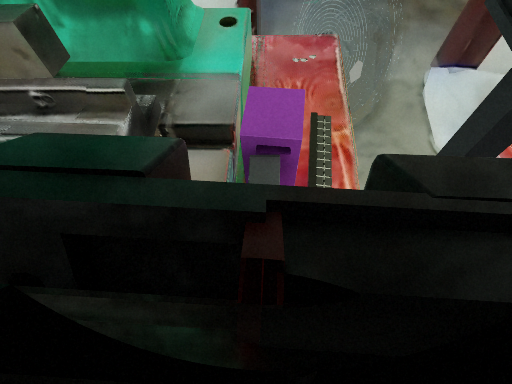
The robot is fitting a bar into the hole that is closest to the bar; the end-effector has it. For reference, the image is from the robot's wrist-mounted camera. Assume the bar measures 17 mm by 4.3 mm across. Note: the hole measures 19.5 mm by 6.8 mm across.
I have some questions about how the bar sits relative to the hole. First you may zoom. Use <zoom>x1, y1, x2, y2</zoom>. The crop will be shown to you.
<zoom>210, 120, 310, 220</zoom>
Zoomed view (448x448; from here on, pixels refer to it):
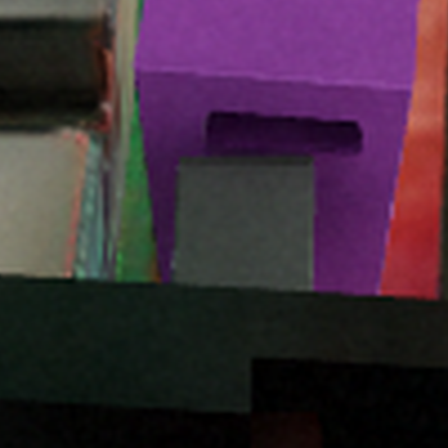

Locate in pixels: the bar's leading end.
(246, 157)

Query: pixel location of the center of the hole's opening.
(282, 133)

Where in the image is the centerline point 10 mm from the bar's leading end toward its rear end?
(243, 233)

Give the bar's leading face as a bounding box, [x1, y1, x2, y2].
[178, 151, 315, 163]

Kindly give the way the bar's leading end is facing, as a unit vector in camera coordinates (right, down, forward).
[0.04, -0.97, 0.26]

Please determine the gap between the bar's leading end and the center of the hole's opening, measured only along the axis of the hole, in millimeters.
1.2

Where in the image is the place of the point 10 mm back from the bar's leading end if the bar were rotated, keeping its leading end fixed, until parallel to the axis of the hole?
(237, 224)

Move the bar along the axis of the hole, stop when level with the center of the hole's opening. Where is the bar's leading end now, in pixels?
(247, 150)

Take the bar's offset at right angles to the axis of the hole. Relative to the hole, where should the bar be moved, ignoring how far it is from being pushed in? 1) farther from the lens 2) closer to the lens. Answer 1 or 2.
2

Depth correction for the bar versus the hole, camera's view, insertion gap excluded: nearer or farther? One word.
nearer

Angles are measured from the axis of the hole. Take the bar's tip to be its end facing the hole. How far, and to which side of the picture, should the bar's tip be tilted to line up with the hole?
5° to the right

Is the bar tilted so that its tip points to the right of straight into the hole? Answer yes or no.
no

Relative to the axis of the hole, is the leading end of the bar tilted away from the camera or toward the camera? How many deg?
14° toward
